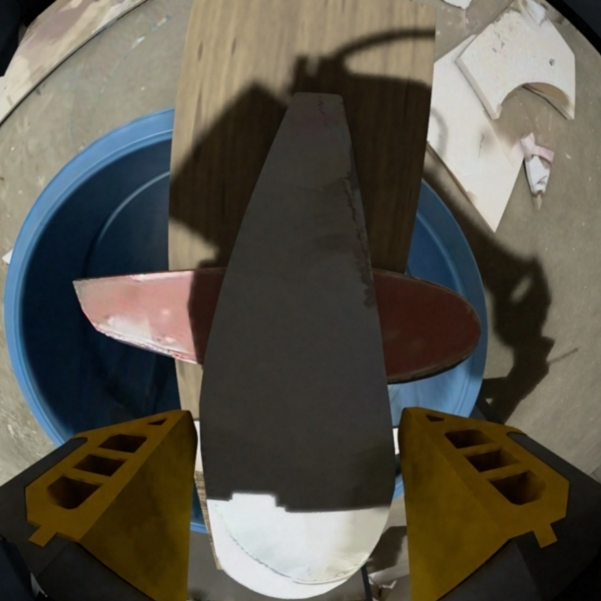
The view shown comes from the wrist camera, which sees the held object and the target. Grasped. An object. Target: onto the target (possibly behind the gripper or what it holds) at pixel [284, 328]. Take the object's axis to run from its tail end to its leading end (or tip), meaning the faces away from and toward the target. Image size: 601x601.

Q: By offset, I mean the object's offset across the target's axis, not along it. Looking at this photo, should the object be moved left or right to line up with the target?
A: It should be moved left.
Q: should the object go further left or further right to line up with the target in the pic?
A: further left
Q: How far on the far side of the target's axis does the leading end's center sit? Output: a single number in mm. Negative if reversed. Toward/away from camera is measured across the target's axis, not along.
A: 6
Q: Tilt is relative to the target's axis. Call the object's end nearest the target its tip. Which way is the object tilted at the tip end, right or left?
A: Right
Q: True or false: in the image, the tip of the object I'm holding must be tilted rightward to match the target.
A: False
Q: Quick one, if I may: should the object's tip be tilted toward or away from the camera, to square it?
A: Toward
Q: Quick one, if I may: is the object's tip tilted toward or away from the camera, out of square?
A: Away
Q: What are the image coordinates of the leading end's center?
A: (302, 412)
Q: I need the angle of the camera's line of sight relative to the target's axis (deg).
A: 27°
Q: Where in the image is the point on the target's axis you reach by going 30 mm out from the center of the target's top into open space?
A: (286, 368)
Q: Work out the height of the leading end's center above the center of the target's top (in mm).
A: 46 mm
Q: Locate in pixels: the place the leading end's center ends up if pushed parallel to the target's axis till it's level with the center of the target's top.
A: (295, 339)
